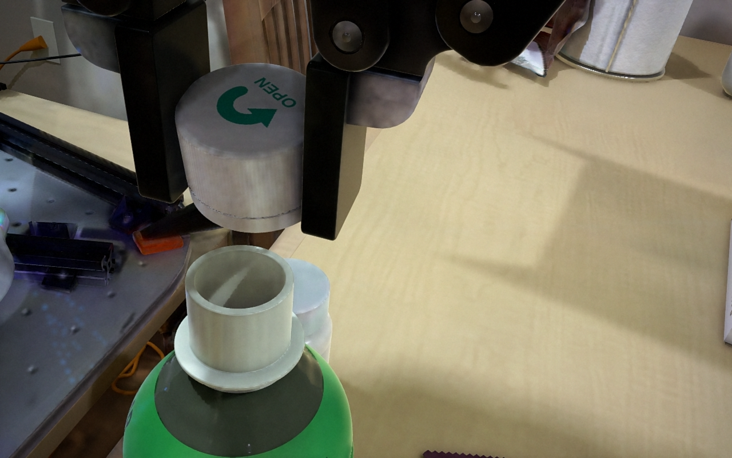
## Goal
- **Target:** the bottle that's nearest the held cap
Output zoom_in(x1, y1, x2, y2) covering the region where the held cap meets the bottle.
zoom_in(90, 20, 460, 390)
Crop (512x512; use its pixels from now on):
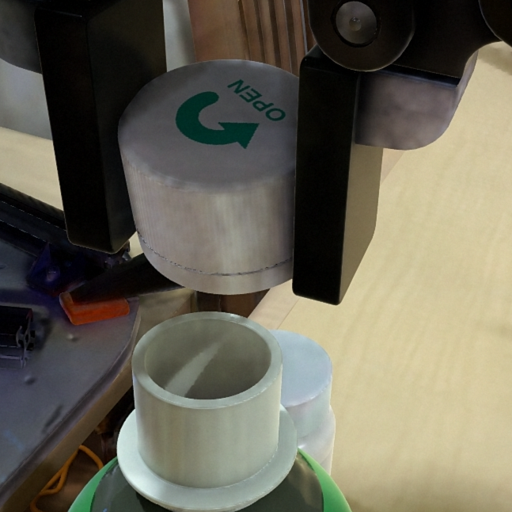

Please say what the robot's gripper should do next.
Tilt the held cap's back end 6° right and 14° to the far side, pivoting on its bottom. Shift the held cap 4.5 mm left and 5.1 mm to the near side. Then slide it straight on.
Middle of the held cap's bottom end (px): (236, 221)
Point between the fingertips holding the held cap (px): (227, 241)
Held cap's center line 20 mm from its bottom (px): (224, 122)
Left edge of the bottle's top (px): (131, 356)
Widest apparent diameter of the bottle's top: 151 px
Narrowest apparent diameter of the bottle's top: 97 px
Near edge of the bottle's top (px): (207, 408)
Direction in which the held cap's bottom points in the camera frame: [-0.04, 0.64, 0.76]
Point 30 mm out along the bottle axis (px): (207, 202)
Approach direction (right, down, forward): [-0.11, 0.81, 0.58]
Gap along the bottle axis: 23.7 mm
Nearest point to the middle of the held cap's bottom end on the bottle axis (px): (207, 238)
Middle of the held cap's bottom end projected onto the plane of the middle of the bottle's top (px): (235, 336)
